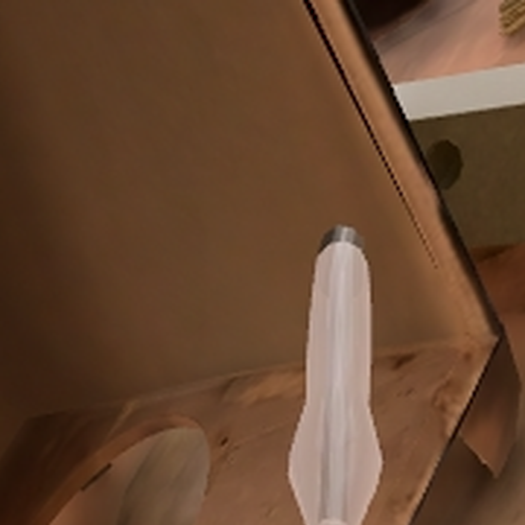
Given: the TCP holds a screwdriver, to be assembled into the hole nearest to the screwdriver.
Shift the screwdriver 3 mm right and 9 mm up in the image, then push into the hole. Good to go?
Not yet. That move goes the wrong way. Tilt the screwdriver's tail end 15 deg left and 5 deg up in the image, pivoting on its leading end. Move the screwdriver 3 mm right and 9 mm down in the image. Then guide it straight in.

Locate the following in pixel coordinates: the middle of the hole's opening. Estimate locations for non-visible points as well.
(442, 166)

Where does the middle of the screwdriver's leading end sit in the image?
(342, 249)

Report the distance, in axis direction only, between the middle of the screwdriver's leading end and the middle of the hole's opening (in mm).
87 mm

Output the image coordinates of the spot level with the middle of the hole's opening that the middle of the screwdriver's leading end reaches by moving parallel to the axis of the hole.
(434, 121)
